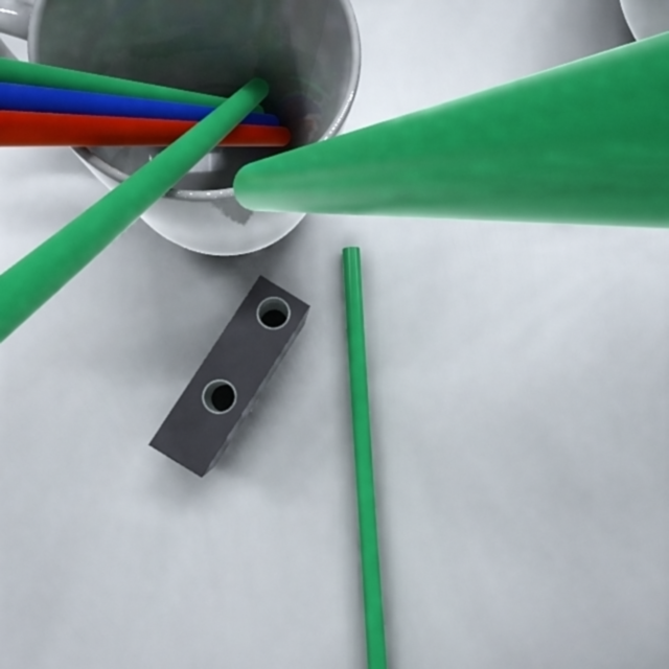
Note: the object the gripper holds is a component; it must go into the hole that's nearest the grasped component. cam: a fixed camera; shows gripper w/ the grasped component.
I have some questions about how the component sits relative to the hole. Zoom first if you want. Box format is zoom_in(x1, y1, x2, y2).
zoom_in(10, 80, 410, 480)
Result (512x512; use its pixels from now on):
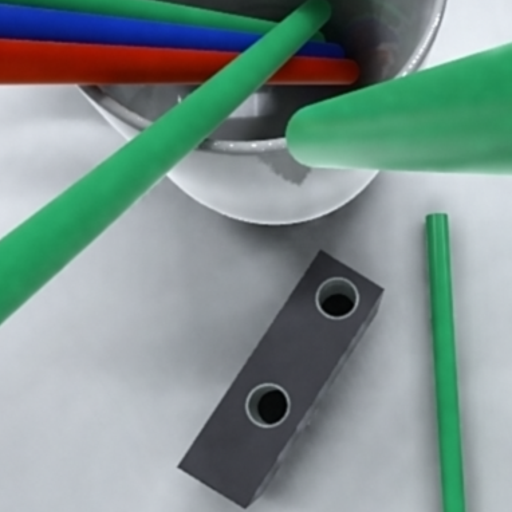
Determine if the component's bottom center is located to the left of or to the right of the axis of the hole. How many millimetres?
left, 2 mm
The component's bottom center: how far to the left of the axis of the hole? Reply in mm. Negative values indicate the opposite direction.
2
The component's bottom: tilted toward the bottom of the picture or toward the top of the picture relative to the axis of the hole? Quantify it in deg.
up, 19°
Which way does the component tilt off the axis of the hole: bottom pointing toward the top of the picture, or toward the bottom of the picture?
up
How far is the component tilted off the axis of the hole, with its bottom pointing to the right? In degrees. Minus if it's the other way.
-16
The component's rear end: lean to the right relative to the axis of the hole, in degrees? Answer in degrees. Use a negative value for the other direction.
16
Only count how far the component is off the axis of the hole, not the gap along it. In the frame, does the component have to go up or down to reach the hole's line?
It has to go down in the frame.
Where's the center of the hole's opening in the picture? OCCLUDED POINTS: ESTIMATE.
(337,298)
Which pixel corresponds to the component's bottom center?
(315,136)
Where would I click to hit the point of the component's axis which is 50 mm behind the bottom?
(495,111)
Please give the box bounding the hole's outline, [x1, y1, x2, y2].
[318, 279, 356, 317]
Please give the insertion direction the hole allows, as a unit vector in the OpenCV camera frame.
[-0.10, 0.14, 0.99]
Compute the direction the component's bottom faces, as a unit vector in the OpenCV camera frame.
[-0.36, -0.21, 0.91]
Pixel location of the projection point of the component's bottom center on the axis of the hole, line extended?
(331,142)
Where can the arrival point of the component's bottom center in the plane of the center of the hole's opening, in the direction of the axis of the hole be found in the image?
(329,295)
